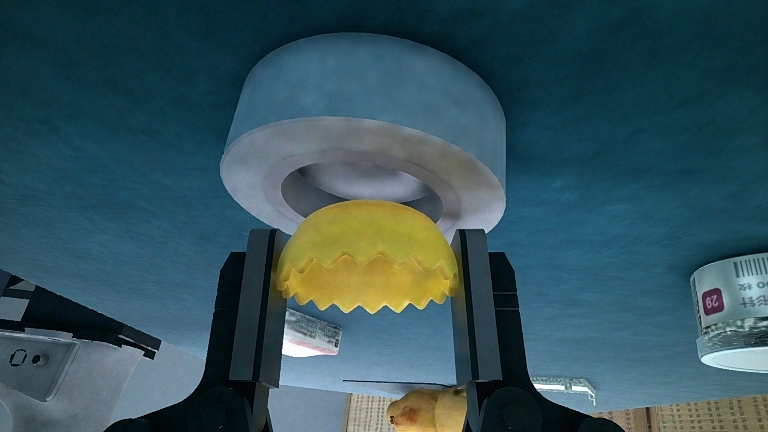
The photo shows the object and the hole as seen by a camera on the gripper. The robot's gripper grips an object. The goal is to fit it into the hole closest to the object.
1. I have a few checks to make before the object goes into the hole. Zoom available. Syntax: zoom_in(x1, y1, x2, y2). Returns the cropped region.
zoom_in(200, 0, 550, 350)
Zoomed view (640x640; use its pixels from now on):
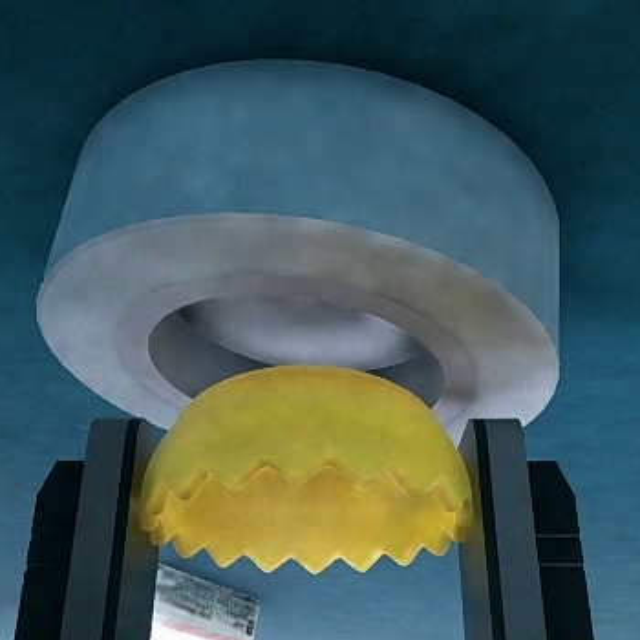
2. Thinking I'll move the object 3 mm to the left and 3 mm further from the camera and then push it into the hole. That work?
Not yet. Tilt the object's tail end 7° to the left, pivoting on its leading end. Then make that move, and slide it straight in.
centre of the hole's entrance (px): [296, 374]
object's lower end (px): [308, 403]
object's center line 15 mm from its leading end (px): [307, 498]
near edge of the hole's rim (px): [305, 297]
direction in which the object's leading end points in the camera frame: [0.00, -0.91, 0.42]
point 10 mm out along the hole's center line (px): [287, 432]
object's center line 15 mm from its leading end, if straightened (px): [295, 497]
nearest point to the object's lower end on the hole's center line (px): [291, 408]
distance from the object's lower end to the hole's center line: 4 mm
